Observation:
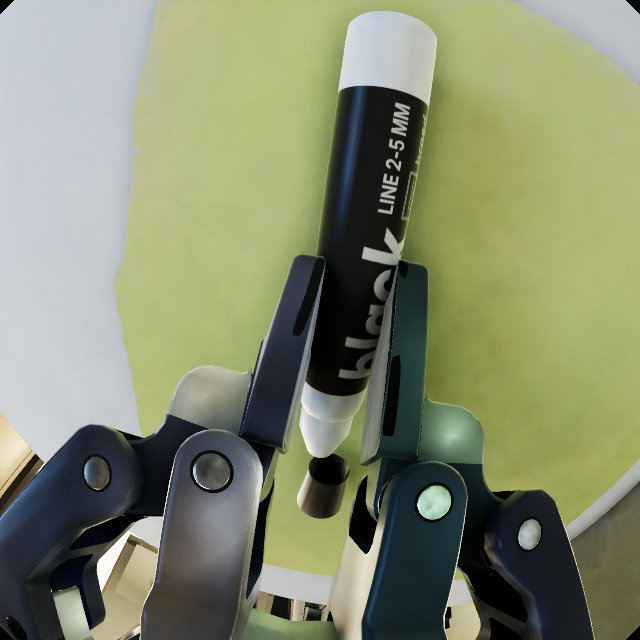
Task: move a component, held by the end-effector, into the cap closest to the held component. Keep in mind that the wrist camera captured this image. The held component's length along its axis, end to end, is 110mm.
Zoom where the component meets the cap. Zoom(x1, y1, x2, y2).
zoom(150, 340, 370, 560)
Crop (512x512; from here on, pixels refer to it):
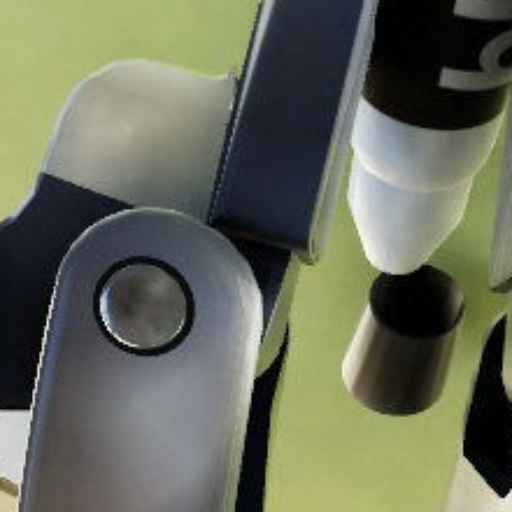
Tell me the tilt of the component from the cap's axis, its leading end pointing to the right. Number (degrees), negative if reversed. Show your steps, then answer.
Leading end at (395, 251)
30 mm back along its center line: (433, 68)
If it were straight, that would be at (437, 72)
The difference has a component of 5.2 px to the left
At about 9.35 px/mm, that's 5.2 / 9.35 = 0.6 mm
Its tail end leans asin(0.6 / 30) = 1° that way, so its leading end points to the right
Answer: 1
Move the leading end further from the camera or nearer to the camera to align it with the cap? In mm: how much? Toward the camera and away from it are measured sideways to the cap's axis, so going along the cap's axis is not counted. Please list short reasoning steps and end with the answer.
Leading end at (395, 251), cap at (417, 300)
Gap along the axis ≈ 17.8 mm
Pushed straight in, it lands at (377, 323)
Its miss has a component of 32.8 px nearer to the camera
Scale that way ≈ 5.16 px/mm
Offset = 32.8 / 5.16 = 6.4 mm
Answer: Further, 6.4 mm
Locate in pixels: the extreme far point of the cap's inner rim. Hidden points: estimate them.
(426, 265)
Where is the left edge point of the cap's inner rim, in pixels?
(371, 287)
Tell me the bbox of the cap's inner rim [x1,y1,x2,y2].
[370, 264, 463, 338]
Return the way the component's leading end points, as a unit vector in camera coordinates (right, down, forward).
[-0.14, 0.90, 0.42]
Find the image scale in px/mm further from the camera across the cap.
5.0
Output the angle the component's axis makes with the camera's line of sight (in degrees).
41 degrees
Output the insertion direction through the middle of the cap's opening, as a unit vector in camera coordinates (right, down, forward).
[-0.15, 0.88, 0.44]
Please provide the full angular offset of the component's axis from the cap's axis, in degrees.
1 degree
